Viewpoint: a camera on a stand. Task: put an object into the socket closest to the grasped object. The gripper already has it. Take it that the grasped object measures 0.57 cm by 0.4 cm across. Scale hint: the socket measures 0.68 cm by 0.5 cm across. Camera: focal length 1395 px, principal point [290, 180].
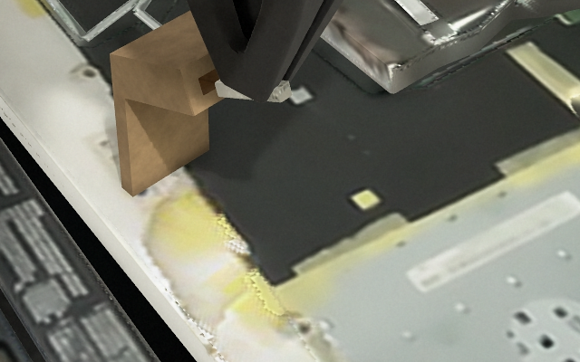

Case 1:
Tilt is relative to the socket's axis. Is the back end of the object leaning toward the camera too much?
No
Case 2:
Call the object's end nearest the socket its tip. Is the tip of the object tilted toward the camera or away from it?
toward
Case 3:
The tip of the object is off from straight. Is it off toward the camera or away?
toward
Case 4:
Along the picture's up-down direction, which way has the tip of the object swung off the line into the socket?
Downward
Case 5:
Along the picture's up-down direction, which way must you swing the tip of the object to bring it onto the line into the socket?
Upward
